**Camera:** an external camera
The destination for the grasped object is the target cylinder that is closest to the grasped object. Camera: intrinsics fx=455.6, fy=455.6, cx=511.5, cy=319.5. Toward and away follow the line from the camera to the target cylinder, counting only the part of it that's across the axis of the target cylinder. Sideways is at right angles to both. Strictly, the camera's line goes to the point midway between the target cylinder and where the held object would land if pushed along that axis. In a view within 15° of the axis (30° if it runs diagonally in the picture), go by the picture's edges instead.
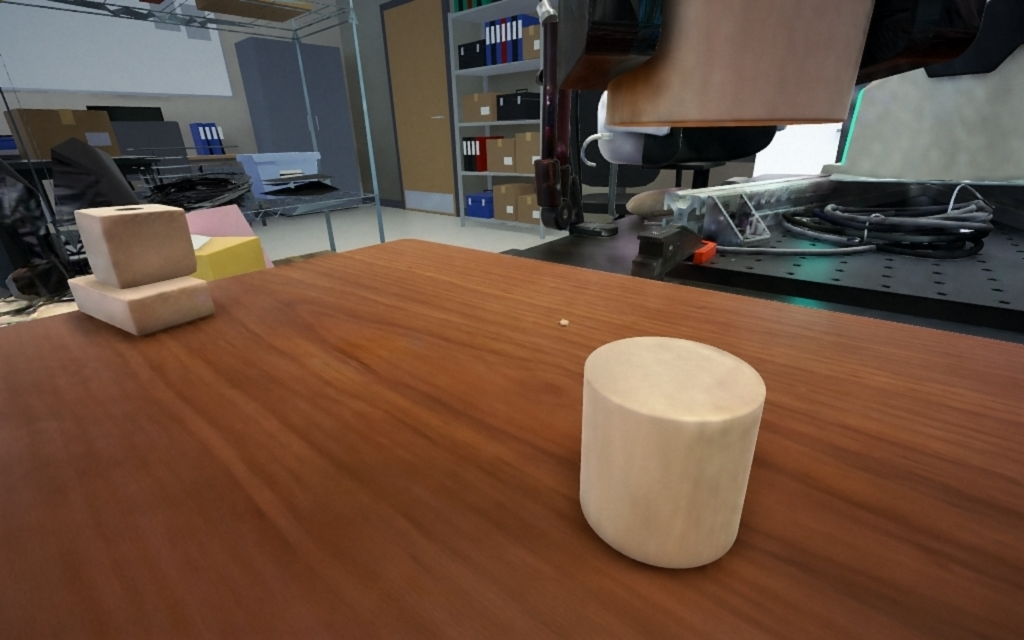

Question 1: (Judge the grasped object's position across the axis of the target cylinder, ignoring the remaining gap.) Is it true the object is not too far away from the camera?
Yes
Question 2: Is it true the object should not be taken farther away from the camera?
No
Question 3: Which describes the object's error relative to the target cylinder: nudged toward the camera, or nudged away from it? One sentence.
It's nudged toward the camera.
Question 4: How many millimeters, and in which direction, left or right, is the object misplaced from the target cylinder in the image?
2.1 mm, right
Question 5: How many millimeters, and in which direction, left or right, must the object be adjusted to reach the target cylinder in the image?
2.1 mm, left
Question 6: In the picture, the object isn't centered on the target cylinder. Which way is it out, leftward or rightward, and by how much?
Rightward, 2.1 mm
